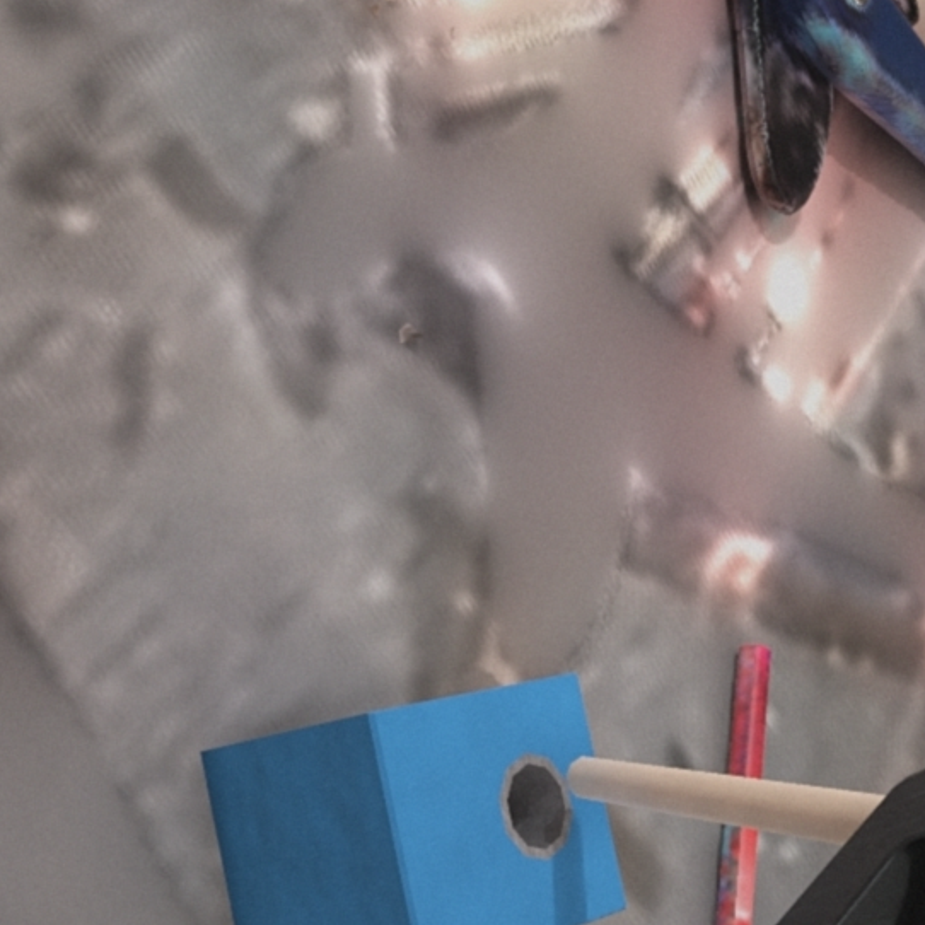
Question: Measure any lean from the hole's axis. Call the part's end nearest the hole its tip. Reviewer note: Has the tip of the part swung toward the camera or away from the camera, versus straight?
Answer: The tip has swung 28° away from the camera.

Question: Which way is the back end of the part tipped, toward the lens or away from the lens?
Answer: Toward the lens

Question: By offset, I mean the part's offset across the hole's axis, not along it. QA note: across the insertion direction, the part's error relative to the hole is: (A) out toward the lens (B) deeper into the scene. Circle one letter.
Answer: B

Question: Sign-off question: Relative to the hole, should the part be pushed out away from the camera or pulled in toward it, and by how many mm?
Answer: In toward the camera, 2.8 mm

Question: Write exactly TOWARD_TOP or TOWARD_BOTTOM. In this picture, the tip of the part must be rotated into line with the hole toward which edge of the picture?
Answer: TOWARD_BOTTOM

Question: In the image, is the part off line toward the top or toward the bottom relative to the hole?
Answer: Toward the top

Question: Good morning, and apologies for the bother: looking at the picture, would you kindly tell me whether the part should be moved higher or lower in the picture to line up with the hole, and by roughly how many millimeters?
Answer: Lower, by 2.3 mm
